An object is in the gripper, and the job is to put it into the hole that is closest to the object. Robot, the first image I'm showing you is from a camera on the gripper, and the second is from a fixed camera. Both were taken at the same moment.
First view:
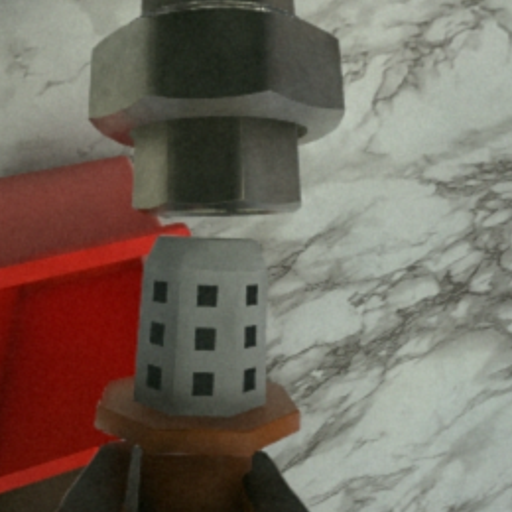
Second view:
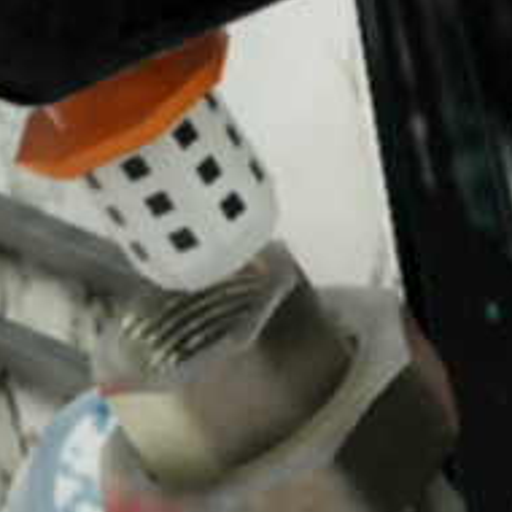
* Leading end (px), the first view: (206, 237)
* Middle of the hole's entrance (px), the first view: (220, 213)
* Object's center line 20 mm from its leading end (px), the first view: (198, 390)
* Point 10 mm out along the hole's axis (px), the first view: (221, 279)
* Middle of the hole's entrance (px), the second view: (188, 311)
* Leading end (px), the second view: (223, 251)
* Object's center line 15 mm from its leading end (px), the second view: (153, 146)
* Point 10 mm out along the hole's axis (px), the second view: (142, 245)
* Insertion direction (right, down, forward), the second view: [0.50, 0.73, 0.47]
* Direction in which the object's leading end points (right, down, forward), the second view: [0.51, 0.76, 0.41]
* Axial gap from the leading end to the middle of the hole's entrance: 4 mm
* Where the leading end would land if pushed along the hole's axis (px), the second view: (240, 276)
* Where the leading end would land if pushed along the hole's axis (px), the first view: (206, 211)
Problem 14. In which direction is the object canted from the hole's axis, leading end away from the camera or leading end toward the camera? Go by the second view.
Toward
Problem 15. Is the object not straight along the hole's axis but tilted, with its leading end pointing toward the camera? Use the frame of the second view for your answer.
Yes
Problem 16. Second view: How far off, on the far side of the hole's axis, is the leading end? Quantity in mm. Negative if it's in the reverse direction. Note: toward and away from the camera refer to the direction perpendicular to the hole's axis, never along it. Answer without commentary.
0
